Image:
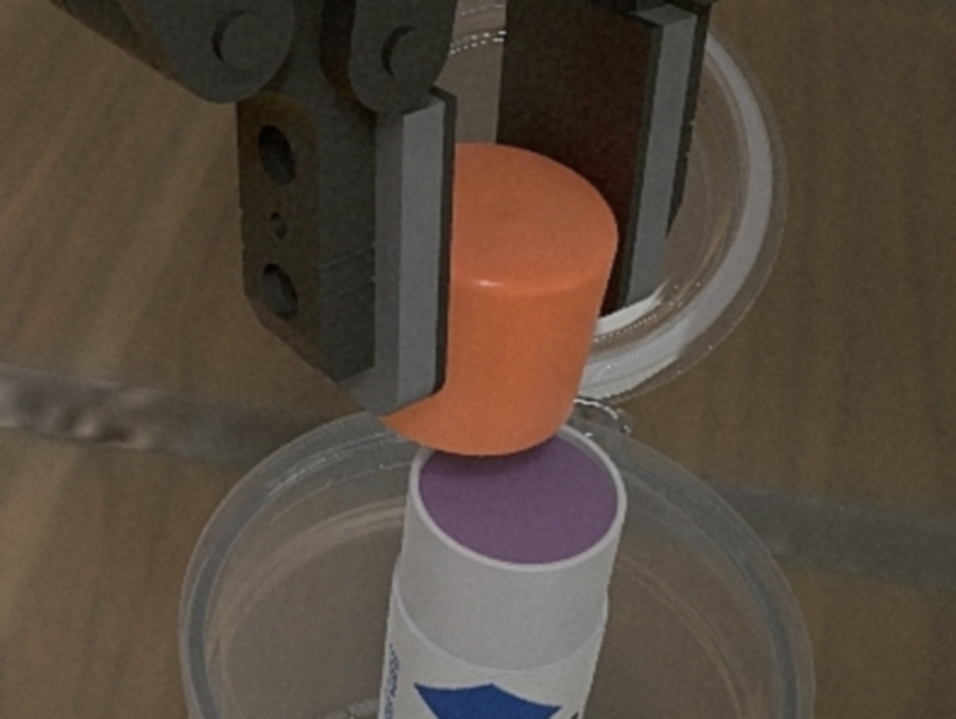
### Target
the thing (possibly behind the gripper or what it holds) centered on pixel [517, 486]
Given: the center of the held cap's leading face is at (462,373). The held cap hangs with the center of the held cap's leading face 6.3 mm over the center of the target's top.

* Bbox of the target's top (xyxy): [409, 410, 624, 569]
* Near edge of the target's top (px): (506,568)
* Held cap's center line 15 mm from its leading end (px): (483,277)
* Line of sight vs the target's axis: 44 deg
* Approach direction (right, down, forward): [-0.01, 0.76, 0.65]
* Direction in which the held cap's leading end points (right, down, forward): [-0.08, 0.76, 0.64]
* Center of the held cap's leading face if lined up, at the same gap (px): (523,448)
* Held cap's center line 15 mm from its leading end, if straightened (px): (474,277)
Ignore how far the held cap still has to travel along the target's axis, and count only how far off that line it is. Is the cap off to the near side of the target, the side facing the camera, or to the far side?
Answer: far
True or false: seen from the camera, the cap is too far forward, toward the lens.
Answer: False
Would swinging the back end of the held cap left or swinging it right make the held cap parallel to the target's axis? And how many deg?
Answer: 4 deg left
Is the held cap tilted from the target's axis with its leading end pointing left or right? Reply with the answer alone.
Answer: Left
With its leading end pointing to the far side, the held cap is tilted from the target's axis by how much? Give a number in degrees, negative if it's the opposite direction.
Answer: -1
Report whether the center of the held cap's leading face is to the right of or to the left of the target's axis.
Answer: Left
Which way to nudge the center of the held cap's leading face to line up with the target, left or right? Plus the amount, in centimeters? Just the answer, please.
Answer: 0.82 cm right
